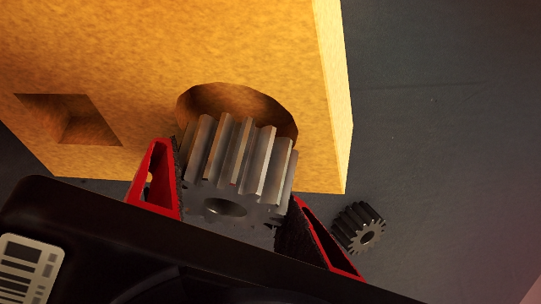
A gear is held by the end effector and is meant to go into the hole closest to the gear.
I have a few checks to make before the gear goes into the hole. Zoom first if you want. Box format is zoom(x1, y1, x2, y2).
zoom(130, 30, 360, 260)
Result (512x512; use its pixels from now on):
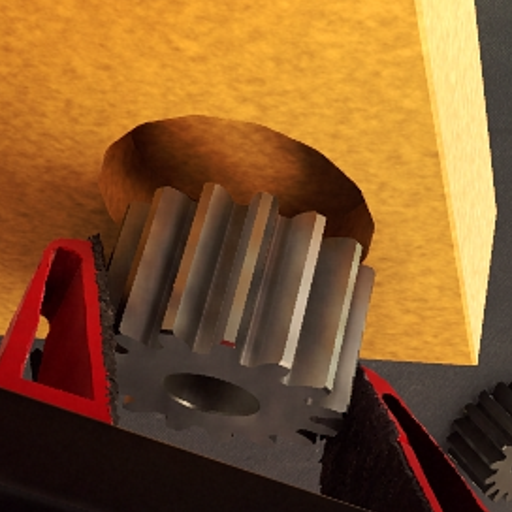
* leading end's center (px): [248, 254]
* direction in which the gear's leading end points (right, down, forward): [0.20, -0.86, 0.46]
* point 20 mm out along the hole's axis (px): [205, 317]
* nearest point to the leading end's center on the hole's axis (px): [231, 224]
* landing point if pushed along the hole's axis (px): [251, 243]
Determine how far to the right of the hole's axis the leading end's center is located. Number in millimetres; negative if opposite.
3.9
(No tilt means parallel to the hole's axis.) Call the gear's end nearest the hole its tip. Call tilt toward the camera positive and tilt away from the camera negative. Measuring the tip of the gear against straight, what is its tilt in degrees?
+6°
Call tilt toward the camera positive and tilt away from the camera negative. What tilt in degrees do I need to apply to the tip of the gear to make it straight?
-6°
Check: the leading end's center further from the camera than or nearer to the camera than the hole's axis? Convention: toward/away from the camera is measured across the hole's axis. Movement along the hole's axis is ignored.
further
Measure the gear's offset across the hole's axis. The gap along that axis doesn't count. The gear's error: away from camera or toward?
Away from the camera.
